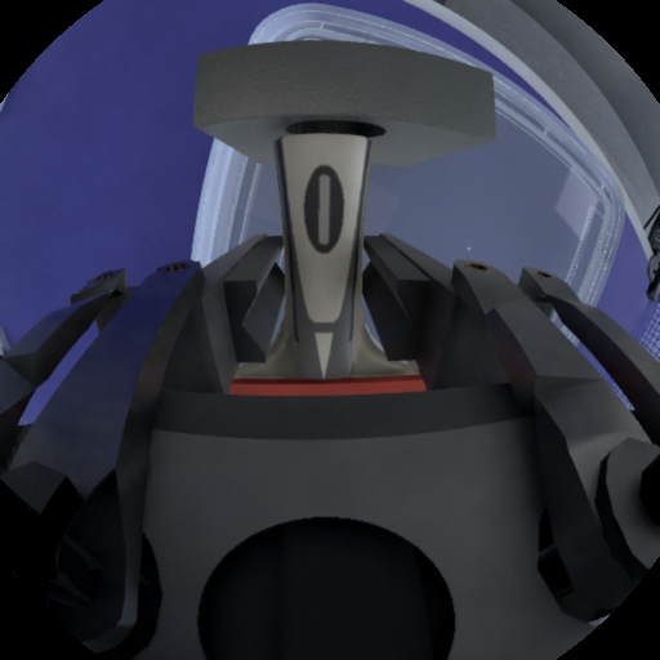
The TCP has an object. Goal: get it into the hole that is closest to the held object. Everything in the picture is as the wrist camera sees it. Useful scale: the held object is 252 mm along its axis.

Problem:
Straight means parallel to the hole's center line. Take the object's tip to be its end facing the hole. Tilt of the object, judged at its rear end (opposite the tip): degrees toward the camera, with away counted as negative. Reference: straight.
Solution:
-3°

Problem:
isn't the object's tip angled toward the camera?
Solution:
yes

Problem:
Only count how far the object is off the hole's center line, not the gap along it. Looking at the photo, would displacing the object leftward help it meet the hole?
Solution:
No

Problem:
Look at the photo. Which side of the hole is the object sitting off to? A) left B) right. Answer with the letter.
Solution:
A
